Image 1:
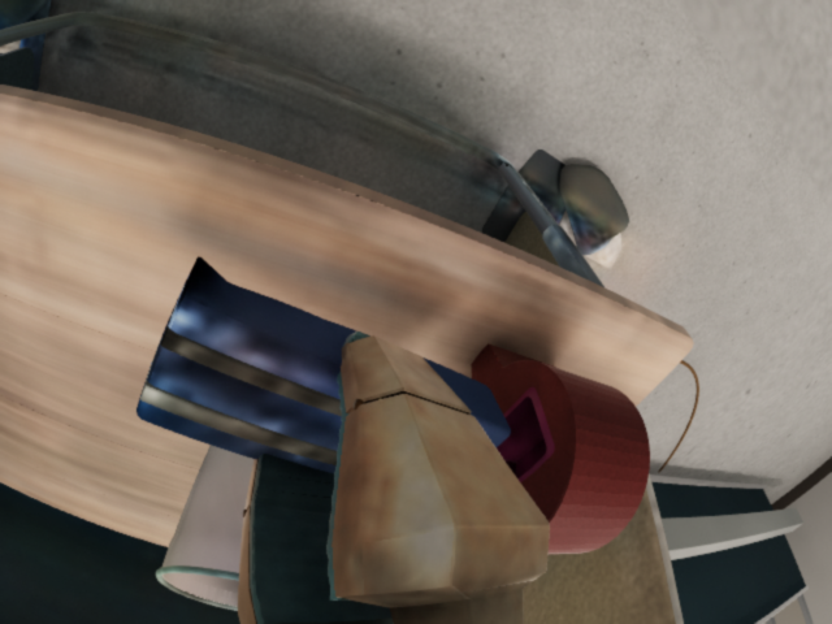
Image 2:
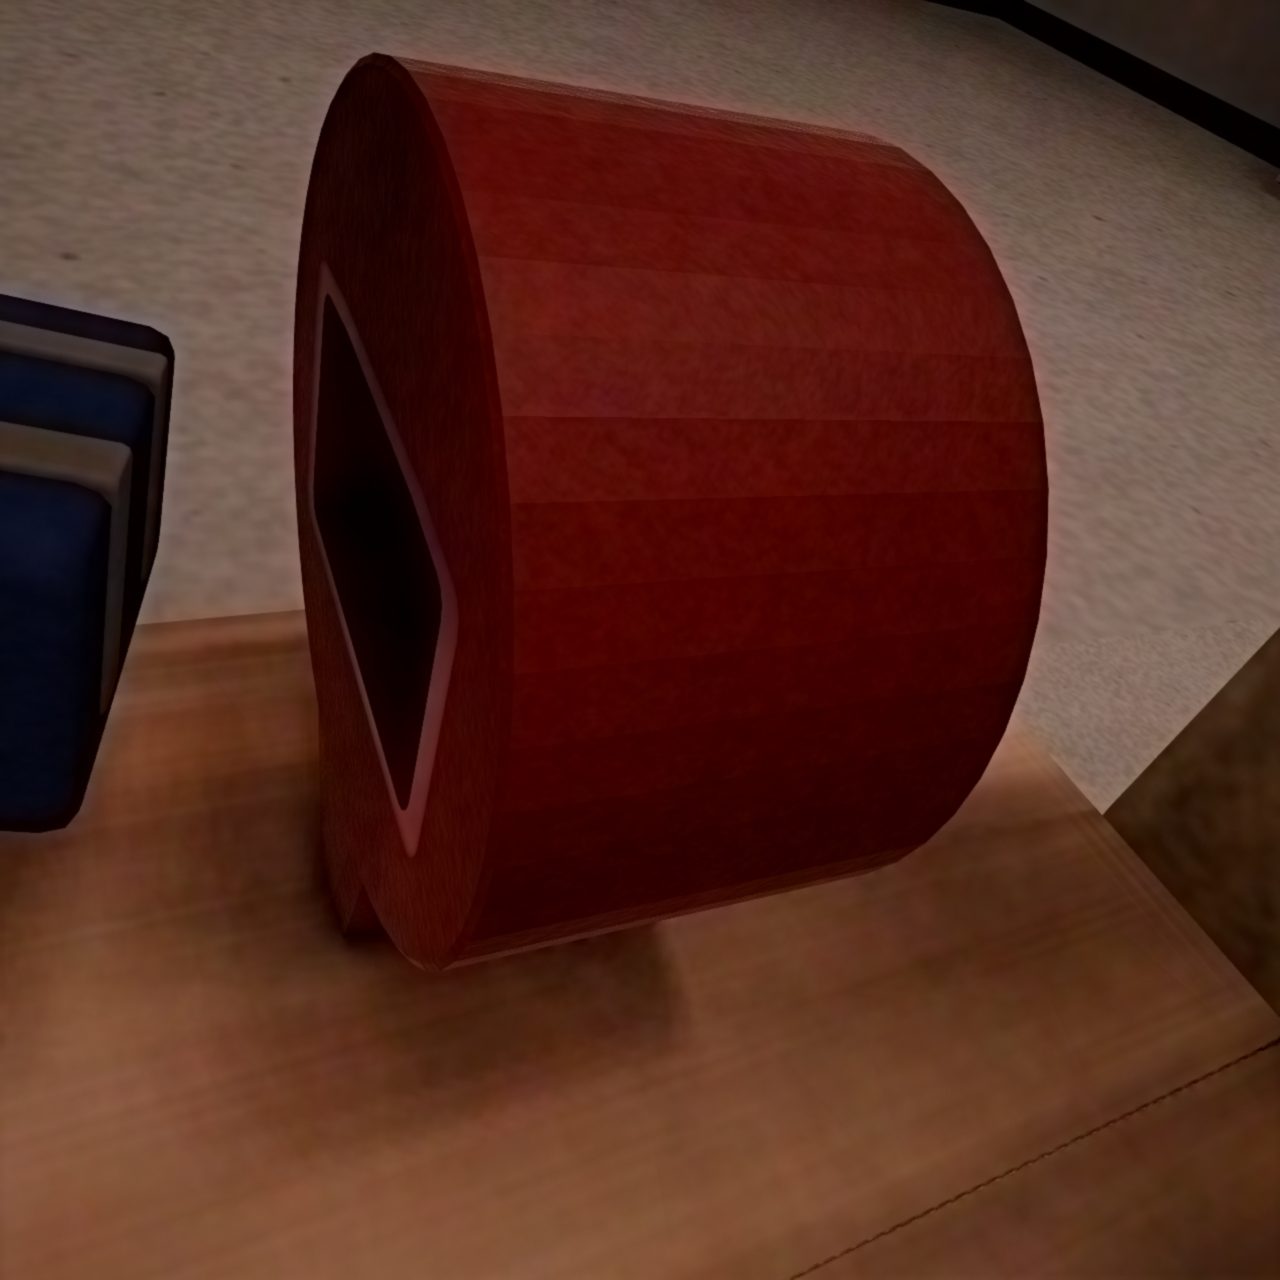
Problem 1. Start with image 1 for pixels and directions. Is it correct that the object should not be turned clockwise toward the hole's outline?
No
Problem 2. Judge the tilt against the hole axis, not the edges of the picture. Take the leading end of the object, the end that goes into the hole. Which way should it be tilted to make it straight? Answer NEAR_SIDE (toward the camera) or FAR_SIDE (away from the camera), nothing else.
NEAR_SIDE
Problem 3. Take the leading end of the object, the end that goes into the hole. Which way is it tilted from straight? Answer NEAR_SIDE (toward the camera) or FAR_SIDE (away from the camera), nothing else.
FAR_SIDE
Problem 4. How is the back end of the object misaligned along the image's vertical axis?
Tilted up
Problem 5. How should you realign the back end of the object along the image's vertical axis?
Tilt it down
